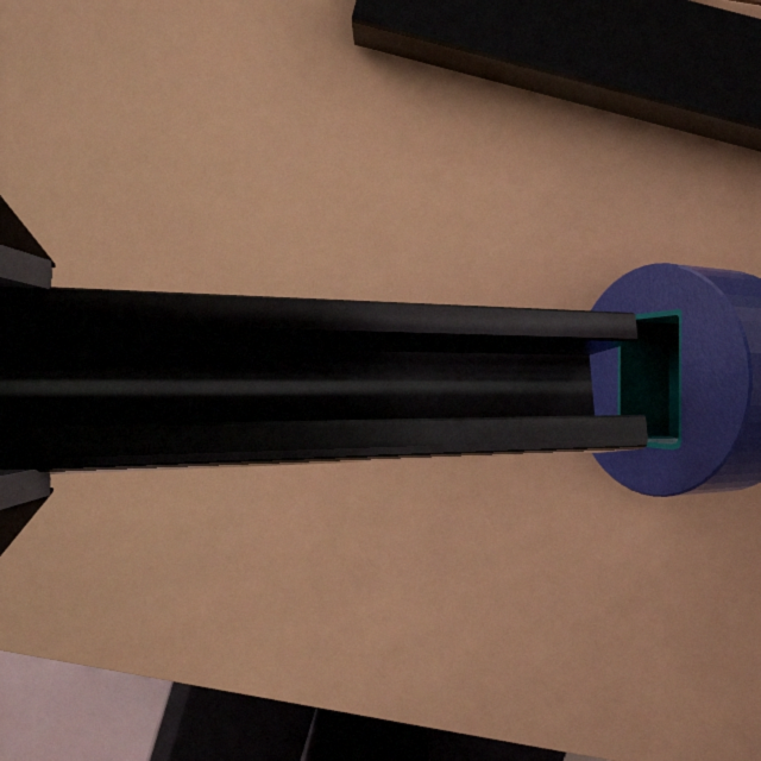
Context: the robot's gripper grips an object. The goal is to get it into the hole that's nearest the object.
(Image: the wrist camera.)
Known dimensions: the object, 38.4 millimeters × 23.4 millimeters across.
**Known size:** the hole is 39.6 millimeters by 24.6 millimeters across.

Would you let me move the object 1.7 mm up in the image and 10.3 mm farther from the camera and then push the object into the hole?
Not yet. Swing the object's back end 4° closer to the camera, pivoting on its leading end. Roll it 8° clockwise, as seen from its back end. Then make that move, and push it straight in.
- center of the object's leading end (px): (614, 385)
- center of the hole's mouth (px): (648, 379)
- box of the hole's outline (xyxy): [619, 314, 679, 444]
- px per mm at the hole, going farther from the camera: 2.4
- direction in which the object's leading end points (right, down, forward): [0.93, 0.00, 0.36]
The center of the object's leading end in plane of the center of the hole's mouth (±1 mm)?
no
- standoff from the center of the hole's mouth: 23.7 mm
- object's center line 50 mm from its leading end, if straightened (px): (469, 383)
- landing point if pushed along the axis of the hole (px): (673, 385)
